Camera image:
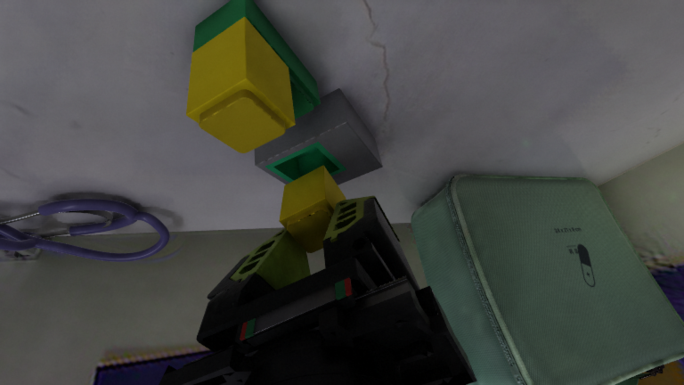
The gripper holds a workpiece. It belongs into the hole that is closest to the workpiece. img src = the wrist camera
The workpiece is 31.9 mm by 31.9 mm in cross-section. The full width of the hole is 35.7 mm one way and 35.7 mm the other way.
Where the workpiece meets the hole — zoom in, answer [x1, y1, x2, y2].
[230, 90, 420, 280]
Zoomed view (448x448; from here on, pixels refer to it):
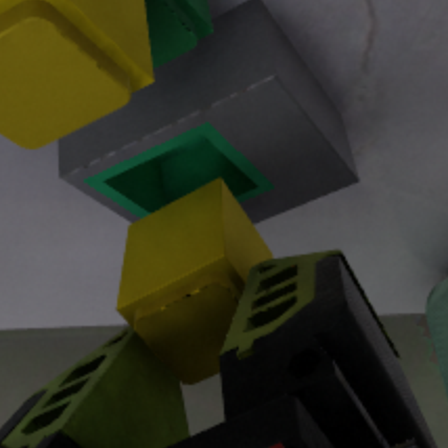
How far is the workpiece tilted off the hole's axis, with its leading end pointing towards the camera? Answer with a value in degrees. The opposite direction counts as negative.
-28
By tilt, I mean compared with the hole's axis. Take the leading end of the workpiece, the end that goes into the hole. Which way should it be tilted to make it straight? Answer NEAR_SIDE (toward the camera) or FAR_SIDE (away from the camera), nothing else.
NEAR_SIDE
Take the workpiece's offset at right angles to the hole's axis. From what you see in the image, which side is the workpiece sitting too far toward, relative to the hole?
The right
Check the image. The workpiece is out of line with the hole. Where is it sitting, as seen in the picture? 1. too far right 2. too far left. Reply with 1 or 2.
1
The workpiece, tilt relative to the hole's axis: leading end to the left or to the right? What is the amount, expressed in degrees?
Right, 5°
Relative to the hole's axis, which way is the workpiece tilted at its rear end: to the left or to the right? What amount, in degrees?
Left, 5°
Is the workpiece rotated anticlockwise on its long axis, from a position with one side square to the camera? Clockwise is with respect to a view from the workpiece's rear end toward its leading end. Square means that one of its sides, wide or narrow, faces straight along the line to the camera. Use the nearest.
Yes
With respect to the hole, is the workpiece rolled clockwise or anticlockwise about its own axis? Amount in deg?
Clockwise, 2°
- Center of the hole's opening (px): (183, 184)
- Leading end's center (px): (202, 240)
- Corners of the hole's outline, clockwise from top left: (102, 181), (202, 134), (259, 187), (168, 225)
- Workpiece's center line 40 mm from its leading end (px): (202, 328)
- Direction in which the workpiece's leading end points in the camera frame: [-0.08, -0.56, 0.82]
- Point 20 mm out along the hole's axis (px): (191, 239)
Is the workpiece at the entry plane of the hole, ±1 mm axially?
No
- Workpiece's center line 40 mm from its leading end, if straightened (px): (220, 366)
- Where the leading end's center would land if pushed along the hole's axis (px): (194, 184)
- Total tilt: 28°
